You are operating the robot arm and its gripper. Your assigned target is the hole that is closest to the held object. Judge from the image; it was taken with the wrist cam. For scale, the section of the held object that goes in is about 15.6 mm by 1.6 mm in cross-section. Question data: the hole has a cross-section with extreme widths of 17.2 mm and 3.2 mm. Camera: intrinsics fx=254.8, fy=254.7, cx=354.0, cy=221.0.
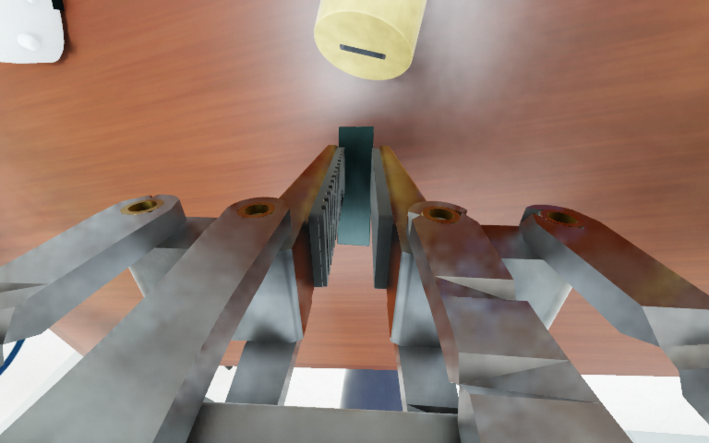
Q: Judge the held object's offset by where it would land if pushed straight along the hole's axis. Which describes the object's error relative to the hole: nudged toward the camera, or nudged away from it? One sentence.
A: It's nudged away from the camera.
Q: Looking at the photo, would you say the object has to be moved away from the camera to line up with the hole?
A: No
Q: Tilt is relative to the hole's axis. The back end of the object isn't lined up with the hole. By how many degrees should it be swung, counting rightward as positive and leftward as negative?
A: -13°
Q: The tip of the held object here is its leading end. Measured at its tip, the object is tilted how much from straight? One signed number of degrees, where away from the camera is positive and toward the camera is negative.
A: -7°
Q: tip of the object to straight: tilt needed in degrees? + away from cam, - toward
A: +7°
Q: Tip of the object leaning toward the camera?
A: Yes
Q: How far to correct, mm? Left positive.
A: 4.8 mm
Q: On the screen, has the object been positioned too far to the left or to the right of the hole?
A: It has been positioned too far to the right.
